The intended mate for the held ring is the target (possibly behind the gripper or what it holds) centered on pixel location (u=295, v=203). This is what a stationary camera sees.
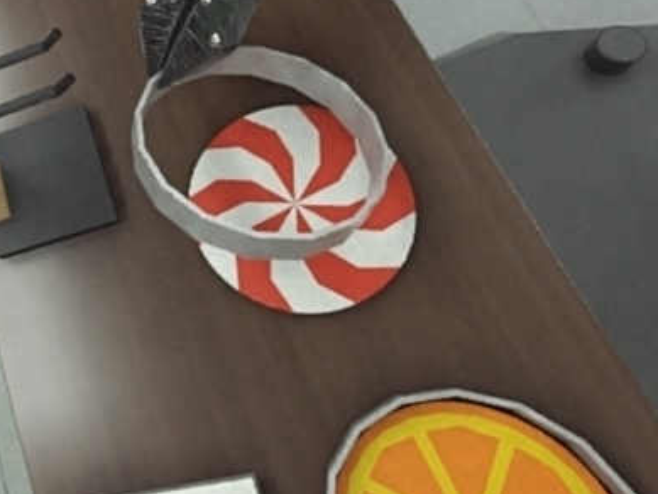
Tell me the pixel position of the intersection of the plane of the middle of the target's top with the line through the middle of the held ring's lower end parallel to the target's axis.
(253, 170)

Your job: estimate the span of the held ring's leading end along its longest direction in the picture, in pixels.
250

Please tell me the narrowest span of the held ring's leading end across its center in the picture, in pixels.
181

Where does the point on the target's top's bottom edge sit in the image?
(312, 312)

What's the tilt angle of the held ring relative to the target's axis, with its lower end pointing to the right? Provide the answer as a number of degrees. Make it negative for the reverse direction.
-18

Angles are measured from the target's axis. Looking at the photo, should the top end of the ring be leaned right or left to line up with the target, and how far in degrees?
Left, 18°

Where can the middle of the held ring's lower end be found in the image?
(249, 155)

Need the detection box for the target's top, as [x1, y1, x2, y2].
[189, 106, 415, 312]

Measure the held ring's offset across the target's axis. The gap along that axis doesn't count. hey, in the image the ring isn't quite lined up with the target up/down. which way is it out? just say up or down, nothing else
up

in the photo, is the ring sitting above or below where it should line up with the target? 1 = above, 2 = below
1

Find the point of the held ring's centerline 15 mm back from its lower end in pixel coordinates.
(254, 140)

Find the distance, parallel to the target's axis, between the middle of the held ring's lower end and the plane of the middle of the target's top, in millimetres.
Unclear from nearly end-on: roughly 13 to 63 mm. A look from the side would help.

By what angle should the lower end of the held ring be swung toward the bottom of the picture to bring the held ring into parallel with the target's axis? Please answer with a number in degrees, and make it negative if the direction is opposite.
-20

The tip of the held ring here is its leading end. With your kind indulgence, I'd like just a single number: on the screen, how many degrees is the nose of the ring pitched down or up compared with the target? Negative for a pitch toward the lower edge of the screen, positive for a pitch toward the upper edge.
-20°

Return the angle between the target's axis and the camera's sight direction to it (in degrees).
11
